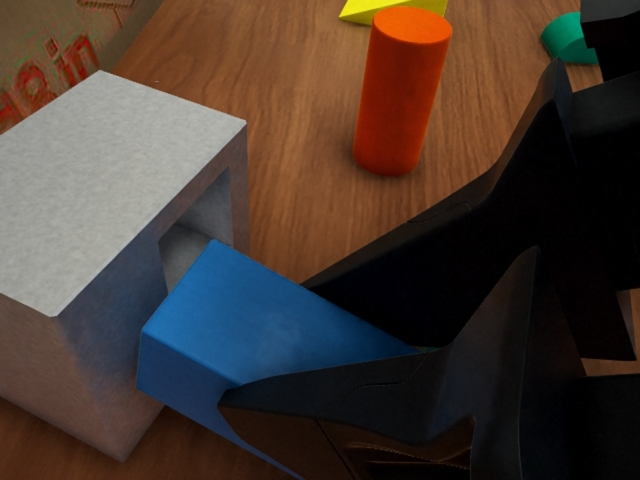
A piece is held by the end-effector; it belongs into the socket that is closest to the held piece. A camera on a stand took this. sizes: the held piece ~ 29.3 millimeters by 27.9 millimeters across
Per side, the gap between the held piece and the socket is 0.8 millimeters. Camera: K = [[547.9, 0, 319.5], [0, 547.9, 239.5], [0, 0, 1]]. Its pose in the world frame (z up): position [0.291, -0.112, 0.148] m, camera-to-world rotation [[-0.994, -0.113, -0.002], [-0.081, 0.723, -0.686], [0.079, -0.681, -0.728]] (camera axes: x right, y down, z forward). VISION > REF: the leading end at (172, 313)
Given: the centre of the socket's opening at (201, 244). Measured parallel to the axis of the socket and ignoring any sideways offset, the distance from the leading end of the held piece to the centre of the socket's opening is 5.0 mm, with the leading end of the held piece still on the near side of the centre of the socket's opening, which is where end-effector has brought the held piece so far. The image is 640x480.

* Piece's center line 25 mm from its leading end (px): (267, 365)
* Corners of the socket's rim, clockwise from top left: (228, 164), (233, 247), (174, 322), (157, 240)
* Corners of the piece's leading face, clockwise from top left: (212, 236), (196, 301), (133, 388), (139, 329)
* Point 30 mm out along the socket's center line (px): (307, 288)
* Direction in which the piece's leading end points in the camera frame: [-0.88, -0.48, 0.03]
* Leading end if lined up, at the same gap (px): (218, 251)
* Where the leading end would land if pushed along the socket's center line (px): (154, 305)
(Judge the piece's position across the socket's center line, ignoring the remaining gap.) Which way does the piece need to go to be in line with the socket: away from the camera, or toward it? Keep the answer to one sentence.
It needs to go away from the camera.
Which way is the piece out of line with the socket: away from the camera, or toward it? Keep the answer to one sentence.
It is out of line toward the camera.
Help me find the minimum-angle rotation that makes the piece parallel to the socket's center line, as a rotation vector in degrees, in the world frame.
[5, 13, -2]
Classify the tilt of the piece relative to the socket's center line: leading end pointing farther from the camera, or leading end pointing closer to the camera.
Closer
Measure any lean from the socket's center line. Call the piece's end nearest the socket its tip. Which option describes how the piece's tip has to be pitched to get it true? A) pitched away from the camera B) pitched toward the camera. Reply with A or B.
A
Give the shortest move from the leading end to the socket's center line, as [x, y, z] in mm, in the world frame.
[-6.8, -18.6, 1.9]
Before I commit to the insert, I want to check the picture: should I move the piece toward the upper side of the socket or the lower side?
Move it toward the upper side in the picture.
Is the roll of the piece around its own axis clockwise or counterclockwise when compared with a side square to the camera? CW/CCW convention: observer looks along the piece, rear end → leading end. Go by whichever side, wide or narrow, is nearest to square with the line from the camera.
Clockwise
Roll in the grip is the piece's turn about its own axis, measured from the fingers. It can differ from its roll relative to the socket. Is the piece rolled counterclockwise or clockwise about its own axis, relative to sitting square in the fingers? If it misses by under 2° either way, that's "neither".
Counterclockwise
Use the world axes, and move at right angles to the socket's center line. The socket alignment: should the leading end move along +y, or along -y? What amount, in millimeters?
-y, 18.6 mm
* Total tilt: 13.6°
